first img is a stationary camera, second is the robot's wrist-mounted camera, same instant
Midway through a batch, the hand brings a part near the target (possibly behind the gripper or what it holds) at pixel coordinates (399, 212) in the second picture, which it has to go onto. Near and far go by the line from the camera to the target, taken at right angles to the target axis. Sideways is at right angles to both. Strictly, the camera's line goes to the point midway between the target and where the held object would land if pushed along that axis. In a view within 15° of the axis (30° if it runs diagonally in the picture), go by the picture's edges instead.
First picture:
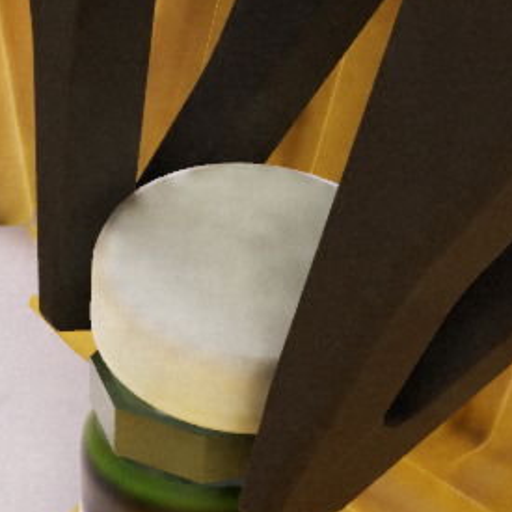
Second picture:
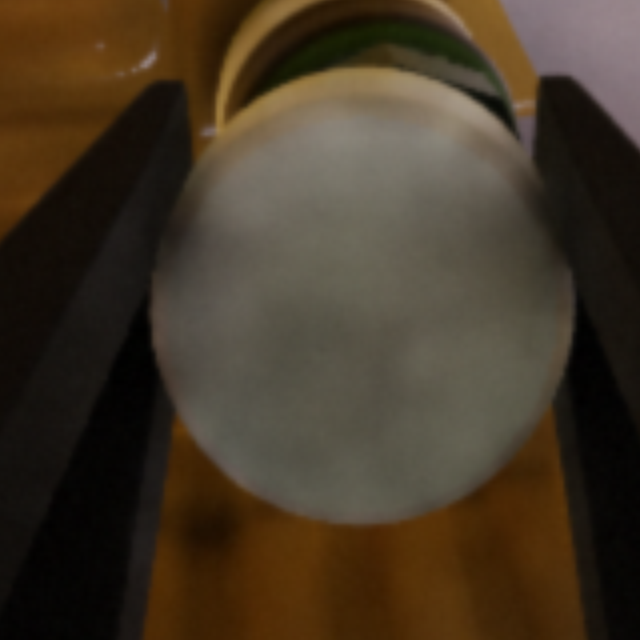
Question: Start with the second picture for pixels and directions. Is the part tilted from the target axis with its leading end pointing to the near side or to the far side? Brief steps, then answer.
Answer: Leading end at (364,265)
10 mm back along its center line: (362,320)
If it were straight, that would be at (388,333)
The difference has a component of 21.4 px to the near side
At about 12.35 px/mm, that's 21.4 / 12.35 = 1.7 mm
Its tail end leans asin(1.7 / 10) = 10° that way, so its leading end points to the far side
=> Far side
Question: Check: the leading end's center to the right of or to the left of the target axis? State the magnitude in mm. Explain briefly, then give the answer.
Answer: Leading end at (364,265), target at (399,212)
Gap along the axis ≈ 7.9 mm
Pushed straight on, it lands at (348,220)
Its miss has a component of 50.2 px left
Scale that way ≈ 11.34 px/mm
Offset = 50.2 / 11.34 = 4.4 mm
=> 4.4 mm left
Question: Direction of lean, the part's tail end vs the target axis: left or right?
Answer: Left
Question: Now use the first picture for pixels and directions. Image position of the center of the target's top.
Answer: (211,364)
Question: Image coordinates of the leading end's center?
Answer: (245,319)
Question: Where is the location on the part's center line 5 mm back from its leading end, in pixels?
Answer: (250,284)
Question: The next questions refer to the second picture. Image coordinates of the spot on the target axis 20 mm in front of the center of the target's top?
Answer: (456,338)
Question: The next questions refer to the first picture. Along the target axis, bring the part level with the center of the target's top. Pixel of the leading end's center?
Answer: (241,381)
